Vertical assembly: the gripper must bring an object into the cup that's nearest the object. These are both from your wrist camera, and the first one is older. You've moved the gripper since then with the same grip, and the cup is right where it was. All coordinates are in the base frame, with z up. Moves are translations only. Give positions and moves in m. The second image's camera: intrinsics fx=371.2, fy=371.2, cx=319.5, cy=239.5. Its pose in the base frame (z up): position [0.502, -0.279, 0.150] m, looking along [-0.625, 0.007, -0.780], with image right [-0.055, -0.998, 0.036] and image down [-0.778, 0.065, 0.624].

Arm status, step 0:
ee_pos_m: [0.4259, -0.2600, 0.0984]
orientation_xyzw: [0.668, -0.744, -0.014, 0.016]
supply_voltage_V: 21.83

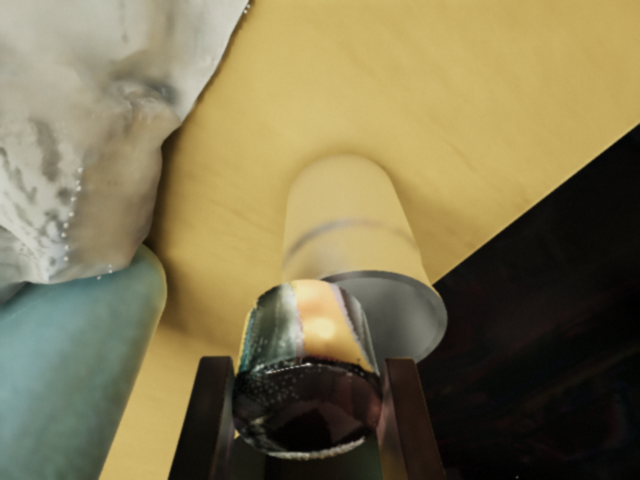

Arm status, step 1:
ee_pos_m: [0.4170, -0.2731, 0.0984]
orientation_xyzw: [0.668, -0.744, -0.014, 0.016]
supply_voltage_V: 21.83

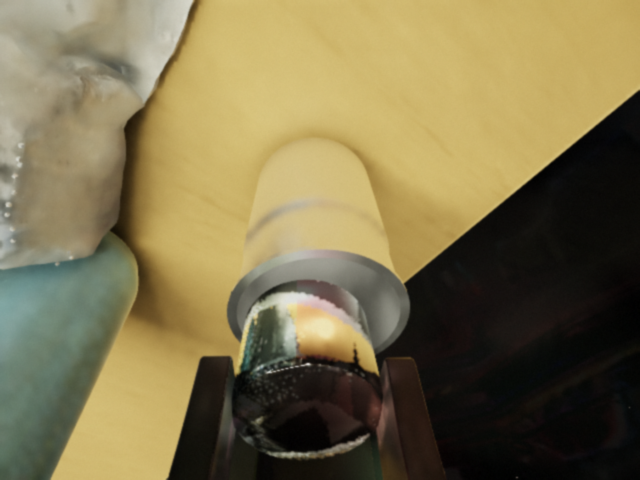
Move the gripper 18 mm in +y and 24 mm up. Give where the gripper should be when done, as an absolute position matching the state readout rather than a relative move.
[0.4170, -0.2551, 0.1224]

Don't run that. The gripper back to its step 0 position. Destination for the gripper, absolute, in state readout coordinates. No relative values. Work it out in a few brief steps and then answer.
Now at [0.4170, -0.2731, 0.0984]
Move by [0.0089, 0.0131, 0.0000]
x: 0.4170 + 0.0089 = 0.4259
y: -0.2731 + 0.0131 = -0.2600
z: 0.0984 + 0.0000 = 0.0984
=> [0.4259, -0.2600, 0.0984]

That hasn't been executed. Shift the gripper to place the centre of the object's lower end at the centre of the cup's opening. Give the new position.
[0.4162, -0.2772, 0.0941]
